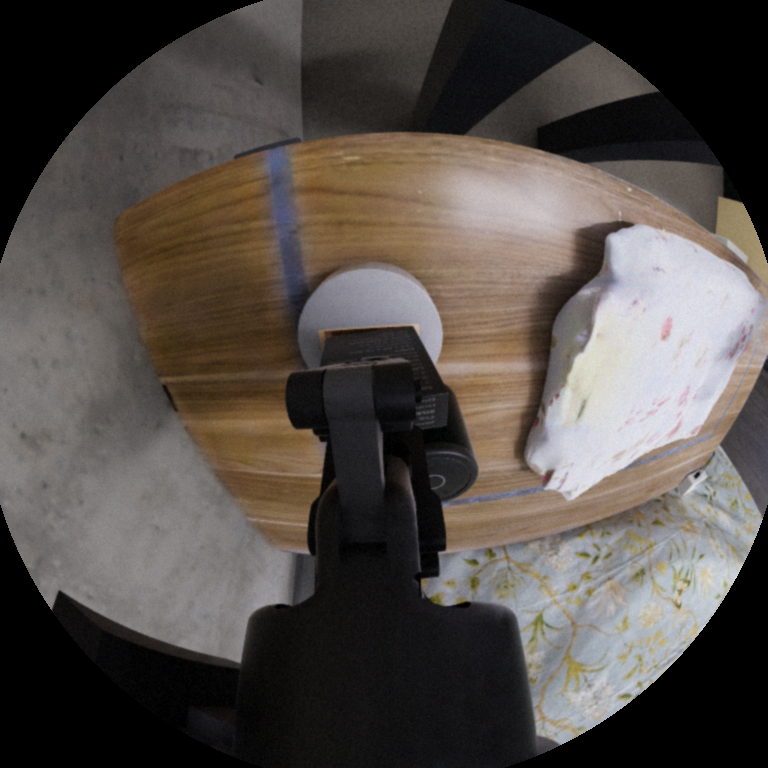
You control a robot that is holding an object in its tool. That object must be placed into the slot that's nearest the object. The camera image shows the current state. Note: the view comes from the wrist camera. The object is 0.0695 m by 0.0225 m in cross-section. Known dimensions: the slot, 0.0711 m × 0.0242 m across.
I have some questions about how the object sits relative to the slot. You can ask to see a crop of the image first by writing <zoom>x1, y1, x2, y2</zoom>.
<zoom>290, 260, 450, 420</zoom>
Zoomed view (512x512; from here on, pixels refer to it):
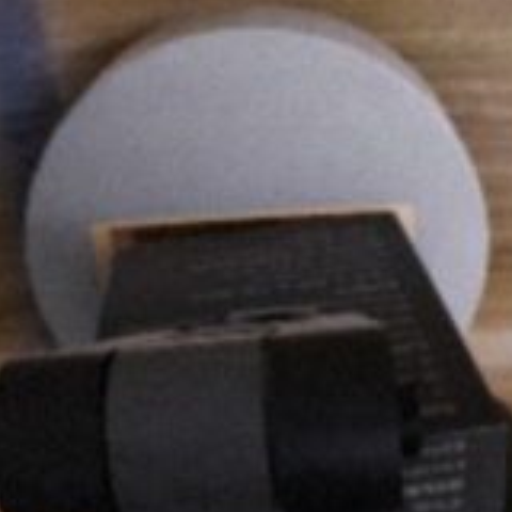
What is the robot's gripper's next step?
Swing the object's tail end 5° to the left and 3° further from the camera, pivoting on its leading end. Move the object 1.7 mm to the left. Then push it straight in.
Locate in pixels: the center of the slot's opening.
[253, 262]
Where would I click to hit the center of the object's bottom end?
[259, 270]
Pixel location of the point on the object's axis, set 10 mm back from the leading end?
[262, 288]
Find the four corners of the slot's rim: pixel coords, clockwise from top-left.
[108, 228], [394, 210], [395, 297], [123, 312]
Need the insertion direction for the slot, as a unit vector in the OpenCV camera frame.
[0.00, -0.57, 0.82]
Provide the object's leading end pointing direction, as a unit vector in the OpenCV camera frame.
[-0.10, -0.54, 0.84]
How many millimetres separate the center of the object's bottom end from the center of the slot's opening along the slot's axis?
5.2 mm
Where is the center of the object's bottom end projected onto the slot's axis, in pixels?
[252, 271]
